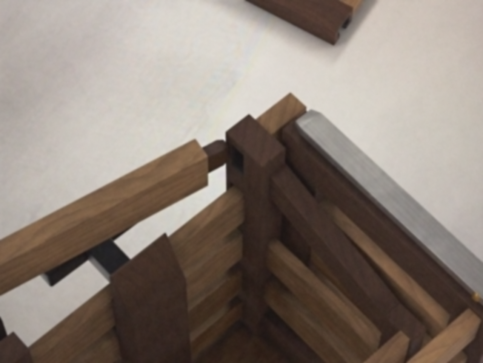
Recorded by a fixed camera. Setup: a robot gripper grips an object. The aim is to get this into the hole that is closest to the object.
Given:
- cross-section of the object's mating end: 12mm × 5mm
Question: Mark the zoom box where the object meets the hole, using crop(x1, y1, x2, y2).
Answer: crop(120, 90, 280, 250)
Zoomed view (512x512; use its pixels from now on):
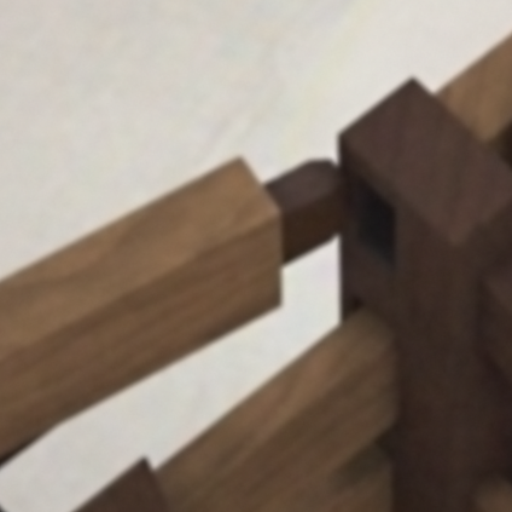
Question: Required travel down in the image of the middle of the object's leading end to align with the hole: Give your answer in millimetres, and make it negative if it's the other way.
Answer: 5.7
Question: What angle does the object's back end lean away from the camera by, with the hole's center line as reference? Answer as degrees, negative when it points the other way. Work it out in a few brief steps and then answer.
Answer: If it were straight, the object would be seen about 70° from end-on
It's seen about 75° from end-on
Its back end leans 75 - 70 = 5° away from the camera, so its leading end points toward the camera
Answer: 5
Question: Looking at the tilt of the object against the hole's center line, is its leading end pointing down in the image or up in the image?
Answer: Down
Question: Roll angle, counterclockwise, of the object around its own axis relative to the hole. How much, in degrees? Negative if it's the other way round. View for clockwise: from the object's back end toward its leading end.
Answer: 0
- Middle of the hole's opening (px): (376, 225)
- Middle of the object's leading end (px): (339, 190)
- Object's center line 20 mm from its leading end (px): (189, 269)
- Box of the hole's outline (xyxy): [359, 177, 393, 272]
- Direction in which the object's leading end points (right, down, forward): [0.85, -0.45, 0.26]
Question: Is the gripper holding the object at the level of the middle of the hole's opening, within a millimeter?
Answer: Yes
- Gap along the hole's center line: 0.7 mm
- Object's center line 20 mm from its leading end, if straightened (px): (208, 292)
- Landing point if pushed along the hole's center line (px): (344, 187)
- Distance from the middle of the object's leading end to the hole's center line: 5.7 mm
